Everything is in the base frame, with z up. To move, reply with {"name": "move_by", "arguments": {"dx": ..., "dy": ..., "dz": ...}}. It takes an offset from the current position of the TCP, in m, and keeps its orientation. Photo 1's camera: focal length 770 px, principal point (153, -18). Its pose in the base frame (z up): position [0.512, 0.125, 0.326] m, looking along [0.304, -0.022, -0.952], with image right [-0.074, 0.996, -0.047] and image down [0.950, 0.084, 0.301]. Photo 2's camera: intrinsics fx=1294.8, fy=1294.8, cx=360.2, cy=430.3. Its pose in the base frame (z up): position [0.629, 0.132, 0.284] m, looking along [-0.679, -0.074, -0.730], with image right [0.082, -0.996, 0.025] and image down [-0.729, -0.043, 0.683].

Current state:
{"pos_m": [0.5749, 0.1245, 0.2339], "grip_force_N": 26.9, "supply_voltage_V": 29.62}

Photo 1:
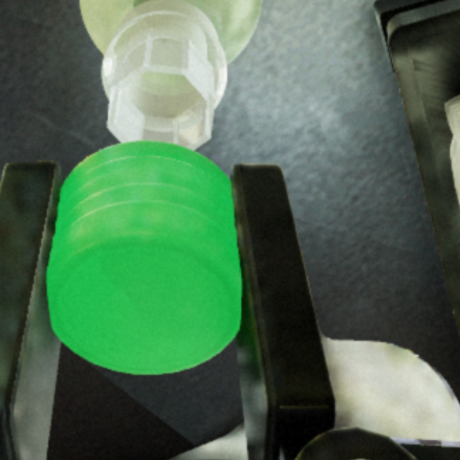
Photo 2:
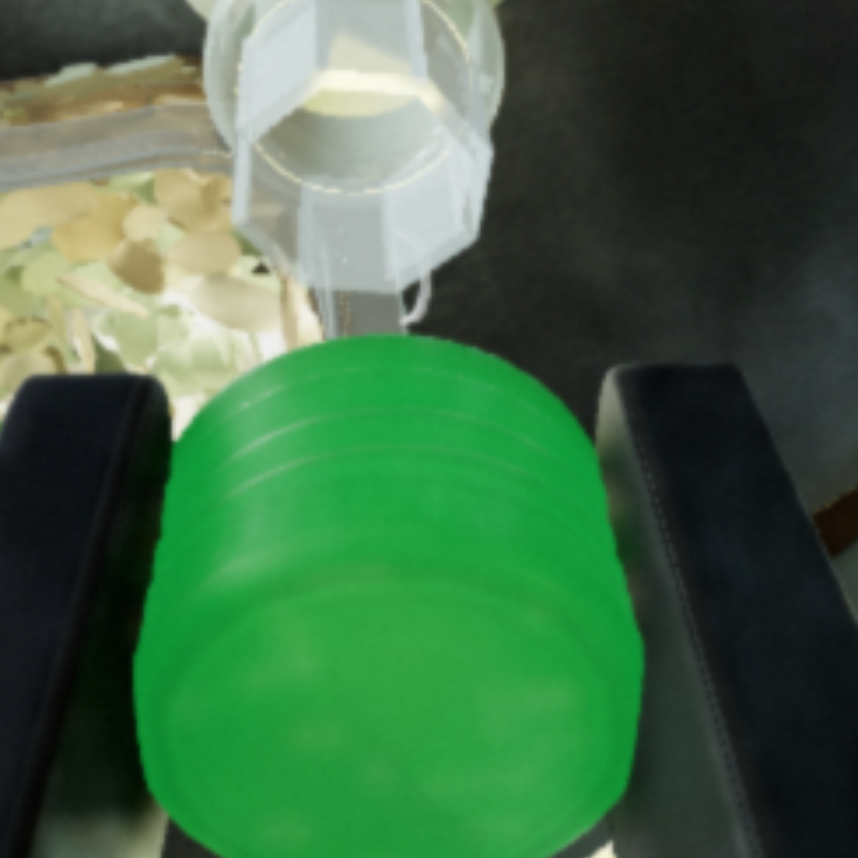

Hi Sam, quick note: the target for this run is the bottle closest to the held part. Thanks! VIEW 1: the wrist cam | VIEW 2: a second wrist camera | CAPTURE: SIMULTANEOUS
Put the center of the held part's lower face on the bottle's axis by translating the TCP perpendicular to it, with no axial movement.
{"name": "move_by", "arguments": {"dx": 0.0016, "dy": 0.0006, "dz": 0.0000}}
